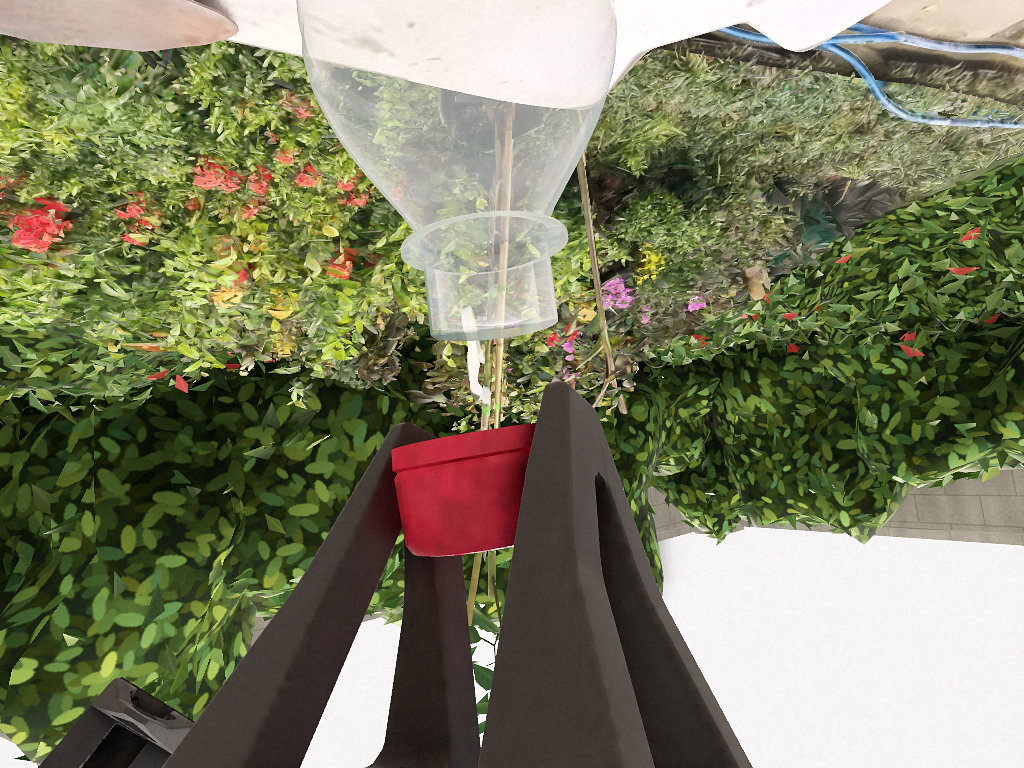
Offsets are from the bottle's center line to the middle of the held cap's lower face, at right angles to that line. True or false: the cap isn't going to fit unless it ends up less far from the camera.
False
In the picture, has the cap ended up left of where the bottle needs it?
Yes
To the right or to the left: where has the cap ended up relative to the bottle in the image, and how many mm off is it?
To the left, 4.8 mm
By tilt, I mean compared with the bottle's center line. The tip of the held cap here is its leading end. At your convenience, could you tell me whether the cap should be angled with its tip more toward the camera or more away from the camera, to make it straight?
Toward
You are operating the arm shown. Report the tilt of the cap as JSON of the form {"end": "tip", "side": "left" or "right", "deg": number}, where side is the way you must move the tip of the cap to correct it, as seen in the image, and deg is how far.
{"end": "tip", "side": "right", "deg": 3}
